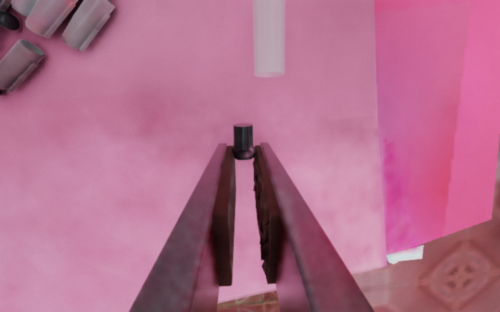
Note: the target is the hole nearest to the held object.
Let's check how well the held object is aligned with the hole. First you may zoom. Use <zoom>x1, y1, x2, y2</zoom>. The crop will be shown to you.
<zoom>160, 60, 310, 210</zoom>
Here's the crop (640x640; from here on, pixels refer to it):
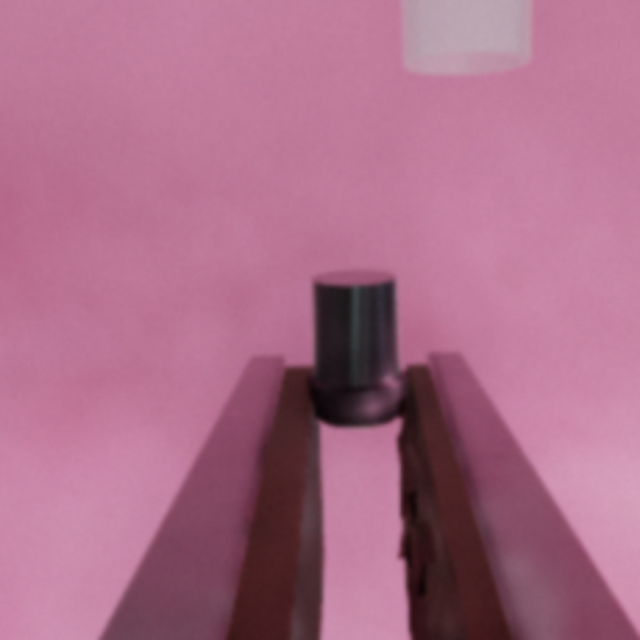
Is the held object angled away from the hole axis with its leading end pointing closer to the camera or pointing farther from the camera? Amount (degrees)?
6° closer
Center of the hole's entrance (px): [467, 63]
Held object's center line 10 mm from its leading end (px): [357, 393]
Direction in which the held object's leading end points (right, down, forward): [-0.02, -0.94, -0.34]
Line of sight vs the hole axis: 80°
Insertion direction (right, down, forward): [-0.04, -0.97, -0.24]
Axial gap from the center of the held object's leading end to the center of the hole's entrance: 16 mm
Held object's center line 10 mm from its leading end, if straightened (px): [359, 396]
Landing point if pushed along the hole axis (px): [344, 71]
